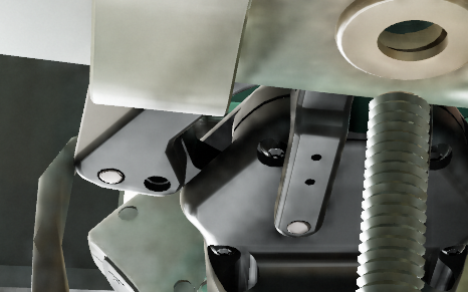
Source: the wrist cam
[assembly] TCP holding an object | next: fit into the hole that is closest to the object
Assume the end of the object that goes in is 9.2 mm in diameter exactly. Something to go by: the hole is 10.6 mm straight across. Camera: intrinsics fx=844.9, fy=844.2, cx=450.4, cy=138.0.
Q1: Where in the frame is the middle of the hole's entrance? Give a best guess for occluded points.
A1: [413, 41]
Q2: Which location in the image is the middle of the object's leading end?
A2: [399, 103]
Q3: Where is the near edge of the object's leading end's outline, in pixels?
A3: [398, 87]
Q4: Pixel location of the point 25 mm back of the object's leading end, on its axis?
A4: [391, 264]
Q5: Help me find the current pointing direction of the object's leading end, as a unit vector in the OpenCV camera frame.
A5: [0.02, -0.89, 0.46]
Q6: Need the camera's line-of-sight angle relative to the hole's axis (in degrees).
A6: 55°
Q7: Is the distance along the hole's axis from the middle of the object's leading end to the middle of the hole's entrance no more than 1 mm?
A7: no
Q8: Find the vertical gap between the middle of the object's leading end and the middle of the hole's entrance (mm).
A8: 11 mm
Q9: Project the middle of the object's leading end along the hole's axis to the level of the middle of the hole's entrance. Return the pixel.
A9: [396, 40]
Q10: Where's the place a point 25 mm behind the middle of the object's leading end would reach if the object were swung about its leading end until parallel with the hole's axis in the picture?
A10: [409, 263]
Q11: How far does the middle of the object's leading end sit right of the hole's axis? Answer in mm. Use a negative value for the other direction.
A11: -3
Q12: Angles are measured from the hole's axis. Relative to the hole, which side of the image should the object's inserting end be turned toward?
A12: Left
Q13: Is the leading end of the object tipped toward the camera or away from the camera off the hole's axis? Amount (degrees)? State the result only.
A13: toward, 1°
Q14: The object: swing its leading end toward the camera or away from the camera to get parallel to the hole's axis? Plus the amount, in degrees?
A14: away, 1°
